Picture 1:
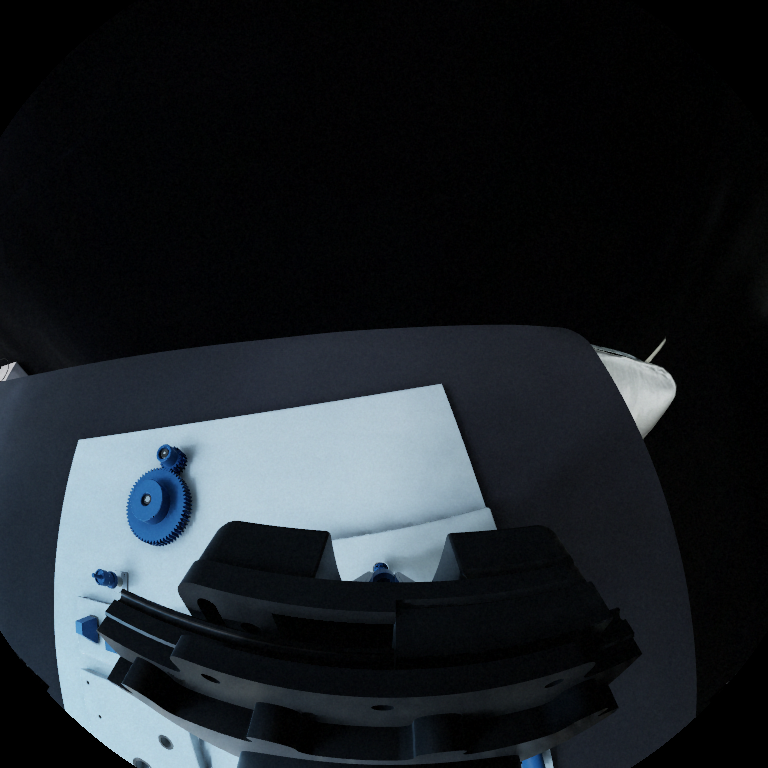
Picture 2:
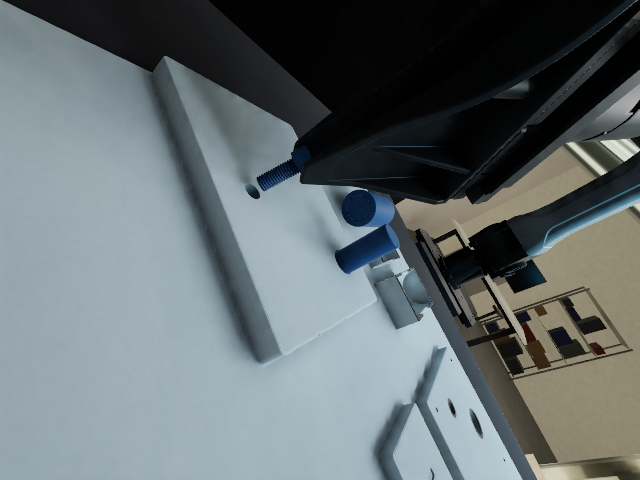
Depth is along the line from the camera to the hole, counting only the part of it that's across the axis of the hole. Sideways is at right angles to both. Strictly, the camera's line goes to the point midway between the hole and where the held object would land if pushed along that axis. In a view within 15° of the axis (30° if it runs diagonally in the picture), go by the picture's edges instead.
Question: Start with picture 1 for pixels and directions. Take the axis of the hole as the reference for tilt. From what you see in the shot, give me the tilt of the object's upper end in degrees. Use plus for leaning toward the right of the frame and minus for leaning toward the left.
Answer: 4°
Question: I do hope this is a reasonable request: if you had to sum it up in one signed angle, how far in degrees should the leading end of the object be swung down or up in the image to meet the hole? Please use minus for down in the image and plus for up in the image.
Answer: -21°
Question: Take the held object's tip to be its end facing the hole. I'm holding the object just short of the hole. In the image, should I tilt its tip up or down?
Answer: Down
